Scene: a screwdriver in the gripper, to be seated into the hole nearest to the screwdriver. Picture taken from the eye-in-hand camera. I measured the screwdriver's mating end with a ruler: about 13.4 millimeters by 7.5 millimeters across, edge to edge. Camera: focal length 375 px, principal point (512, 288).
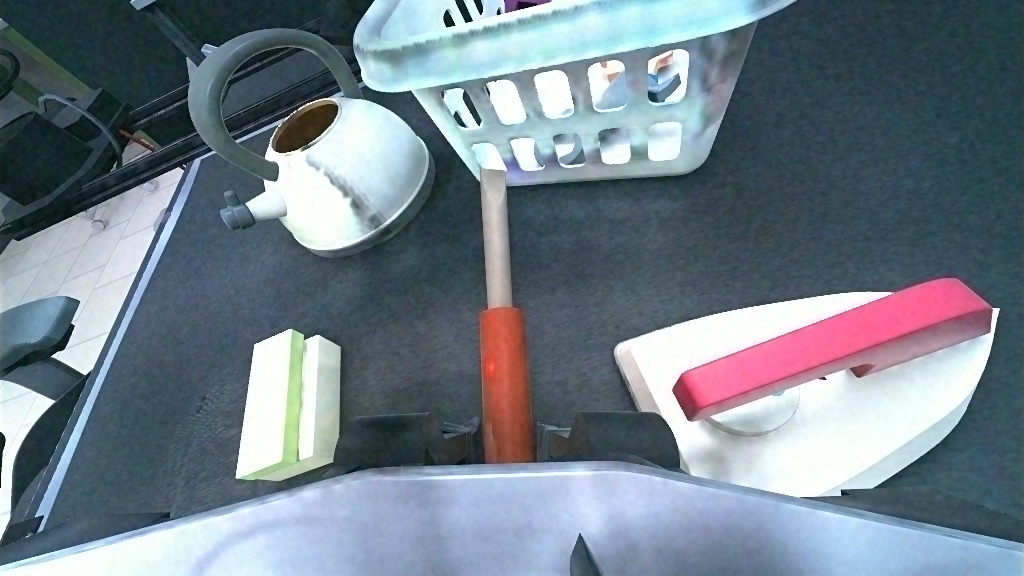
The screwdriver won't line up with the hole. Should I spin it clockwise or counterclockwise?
Spin it 12° counterclockwise.
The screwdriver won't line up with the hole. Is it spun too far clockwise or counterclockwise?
It's spun 12° too far clockwise.
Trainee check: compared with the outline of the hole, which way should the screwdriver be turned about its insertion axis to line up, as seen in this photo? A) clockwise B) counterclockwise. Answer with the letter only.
B
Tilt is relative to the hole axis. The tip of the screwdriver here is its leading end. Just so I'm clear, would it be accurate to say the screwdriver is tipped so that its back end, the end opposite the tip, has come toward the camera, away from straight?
No
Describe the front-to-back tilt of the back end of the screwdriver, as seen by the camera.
Leaning away from the camera
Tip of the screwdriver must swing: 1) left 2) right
2
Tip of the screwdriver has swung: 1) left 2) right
1
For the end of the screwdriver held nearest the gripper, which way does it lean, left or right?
right
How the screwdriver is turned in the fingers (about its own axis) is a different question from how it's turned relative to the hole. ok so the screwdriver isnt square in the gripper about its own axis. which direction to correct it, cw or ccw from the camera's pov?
ccw
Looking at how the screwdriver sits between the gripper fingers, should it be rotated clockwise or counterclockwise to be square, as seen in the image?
Counterclockwise
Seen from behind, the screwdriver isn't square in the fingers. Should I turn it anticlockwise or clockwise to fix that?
anticlockwise
